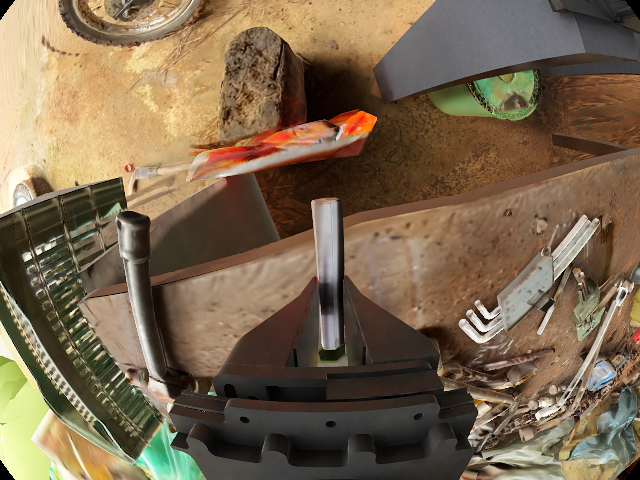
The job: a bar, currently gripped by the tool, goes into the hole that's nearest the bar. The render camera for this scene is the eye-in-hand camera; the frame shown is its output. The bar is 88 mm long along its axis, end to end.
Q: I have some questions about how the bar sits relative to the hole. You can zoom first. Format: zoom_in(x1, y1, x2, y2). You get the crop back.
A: zoom_in(270, 260, 390, 380)
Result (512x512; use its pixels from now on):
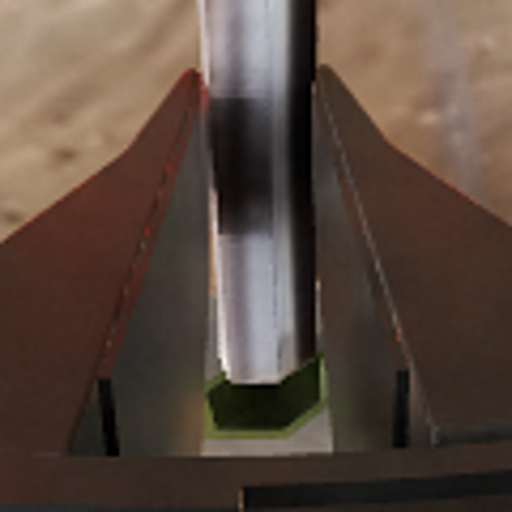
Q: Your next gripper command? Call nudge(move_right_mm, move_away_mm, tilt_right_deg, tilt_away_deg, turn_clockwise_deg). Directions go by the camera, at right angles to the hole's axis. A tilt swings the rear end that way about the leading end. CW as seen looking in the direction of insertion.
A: nudge(-0.1, -3.4, 0, -3, 0)
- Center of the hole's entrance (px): (269, 392)
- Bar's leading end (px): (268, 362)
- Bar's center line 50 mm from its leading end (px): (255, 56)
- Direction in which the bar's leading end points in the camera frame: [0.06, 0.93, 0.35]
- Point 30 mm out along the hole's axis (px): (263, 234)
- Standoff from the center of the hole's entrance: 2.8 mm
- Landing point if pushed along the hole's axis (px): (269, 375)
